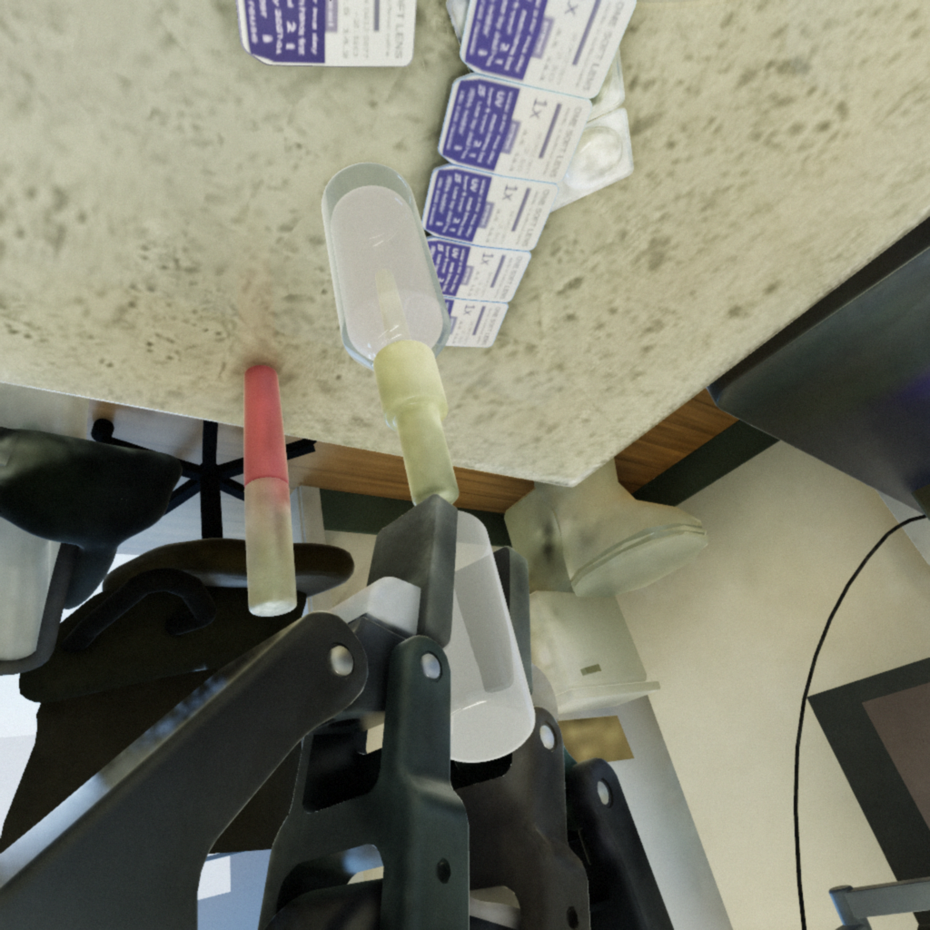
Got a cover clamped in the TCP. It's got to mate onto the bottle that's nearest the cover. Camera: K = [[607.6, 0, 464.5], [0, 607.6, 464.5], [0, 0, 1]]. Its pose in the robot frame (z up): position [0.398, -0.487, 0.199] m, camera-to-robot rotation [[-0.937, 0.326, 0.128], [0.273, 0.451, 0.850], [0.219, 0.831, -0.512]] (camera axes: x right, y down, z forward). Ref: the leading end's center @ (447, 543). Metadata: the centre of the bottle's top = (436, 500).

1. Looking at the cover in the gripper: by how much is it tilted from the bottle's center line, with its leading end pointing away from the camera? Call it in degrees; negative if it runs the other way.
26

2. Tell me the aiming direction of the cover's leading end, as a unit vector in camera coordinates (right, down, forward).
[-0.13, -0.53, 0.84]

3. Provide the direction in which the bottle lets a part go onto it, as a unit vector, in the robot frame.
[0.00, 0.00, -1.00]

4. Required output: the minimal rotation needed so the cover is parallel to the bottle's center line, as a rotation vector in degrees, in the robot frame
[-26, 3, 0]

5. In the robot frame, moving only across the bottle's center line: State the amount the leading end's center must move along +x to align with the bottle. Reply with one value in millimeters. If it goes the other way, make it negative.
-1

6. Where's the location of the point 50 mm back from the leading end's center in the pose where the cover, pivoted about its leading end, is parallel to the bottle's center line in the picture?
(495, 754)

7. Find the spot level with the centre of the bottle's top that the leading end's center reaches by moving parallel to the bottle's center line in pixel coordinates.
(439, 511)

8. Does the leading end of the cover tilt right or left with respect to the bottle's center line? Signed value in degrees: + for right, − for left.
2

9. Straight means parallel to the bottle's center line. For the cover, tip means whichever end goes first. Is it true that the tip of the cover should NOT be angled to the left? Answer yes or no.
no

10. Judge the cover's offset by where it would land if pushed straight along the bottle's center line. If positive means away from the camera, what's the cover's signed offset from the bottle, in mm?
+6 mm

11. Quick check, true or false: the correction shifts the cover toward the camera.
True
